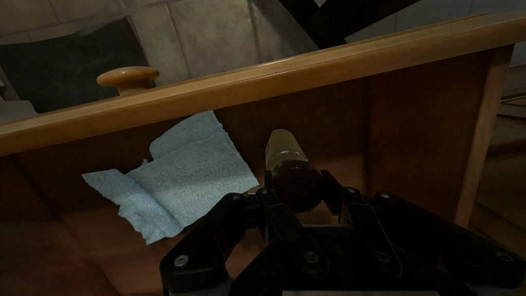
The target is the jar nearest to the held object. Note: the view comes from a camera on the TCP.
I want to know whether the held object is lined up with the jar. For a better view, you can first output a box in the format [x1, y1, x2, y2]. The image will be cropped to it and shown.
[240, 130, 350, 240]
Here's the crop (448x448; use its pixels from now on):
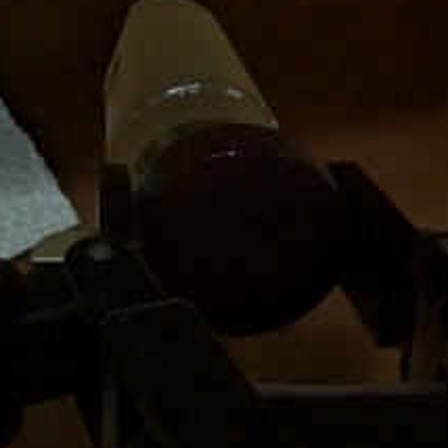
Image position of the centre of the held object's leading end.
(230, 216)
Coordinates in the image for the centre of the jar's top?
(205, 190)
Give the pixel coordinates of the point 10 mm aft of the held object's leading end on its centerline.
(240, 244)
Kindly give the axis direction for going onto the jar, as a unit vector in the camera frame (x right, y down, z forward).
[-0.02, -0.36, 0.93]
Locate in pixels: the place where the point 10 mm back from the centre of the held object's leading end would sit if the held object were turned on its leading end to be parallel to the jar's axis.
(240, 243)
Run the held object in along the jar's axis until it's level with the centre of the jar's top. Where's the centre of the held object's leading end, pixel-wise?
(225, 200)
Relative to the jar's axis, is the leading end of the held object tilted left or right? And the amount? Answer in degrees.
Right, 1 degree
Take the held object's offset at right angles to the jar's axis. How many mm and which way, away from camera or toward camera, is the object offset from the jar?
3.8 mm away from the camera.
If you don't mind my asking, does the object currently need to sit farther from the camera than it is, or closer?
closer
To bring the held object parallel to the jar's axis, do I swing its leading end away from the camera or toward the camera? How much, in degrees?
Away, 1 degree
